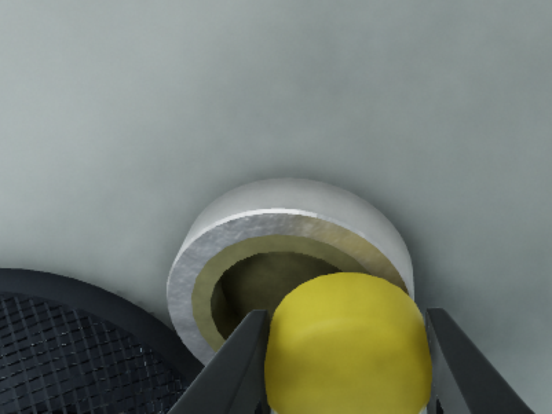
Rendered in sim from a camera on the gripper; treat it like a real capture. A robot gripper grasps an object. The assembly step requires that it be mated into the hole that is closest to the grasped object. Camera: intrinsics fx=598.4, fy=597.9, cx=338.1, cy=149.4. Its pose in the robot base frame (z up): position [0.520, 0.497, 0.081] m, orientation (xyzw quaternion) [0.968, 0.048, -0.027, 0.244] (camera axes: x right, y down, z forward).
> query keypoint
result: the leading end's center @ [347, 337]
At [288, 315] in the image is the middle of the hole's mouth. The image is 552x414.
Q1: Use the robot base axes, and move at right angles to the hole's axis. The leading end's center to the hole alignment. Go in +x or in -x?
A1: -x
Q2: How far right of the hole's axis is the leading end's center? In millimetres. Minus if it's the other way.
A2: 11.4
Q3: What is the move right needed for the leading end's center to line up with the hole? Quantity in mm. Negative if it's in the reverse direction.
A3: -11.4
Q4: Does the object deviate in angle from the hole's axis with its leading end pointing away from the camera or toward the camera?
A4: Away
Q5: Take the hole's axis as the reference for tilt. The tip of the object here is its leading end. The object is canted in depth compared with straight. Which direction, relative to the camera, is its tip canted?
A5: Away from the camera
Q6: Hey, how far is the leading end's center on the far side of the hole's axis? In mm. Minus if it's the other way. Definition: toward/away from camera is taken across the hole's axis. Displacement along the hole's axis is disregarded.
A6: 0.4
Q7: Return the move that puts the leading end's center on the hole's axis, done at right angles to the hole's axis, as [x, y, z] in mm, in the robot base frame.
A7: [-11.4, 0.9, 0.0]
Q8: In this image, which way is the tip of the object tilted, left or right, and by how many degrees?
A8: Left, 3 degrees
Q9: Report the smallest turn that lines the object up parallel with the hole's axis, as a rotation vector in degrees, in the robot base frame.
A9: [5, -4, 0]
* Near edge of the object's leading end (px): [358, 272]
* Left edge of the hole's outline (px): [210, 303]
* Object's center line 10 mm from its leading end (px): [348, 378]
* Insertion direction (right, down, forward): [0.08, -0.47, 0.88]
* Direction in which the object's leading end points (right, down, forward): [0.00, -0.39, 0.92]
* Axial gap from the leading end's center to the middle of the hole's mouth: 3.1 mm
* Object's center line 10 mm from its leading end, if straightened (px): [343, 381]
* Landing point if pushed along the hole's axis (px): [348, 325]
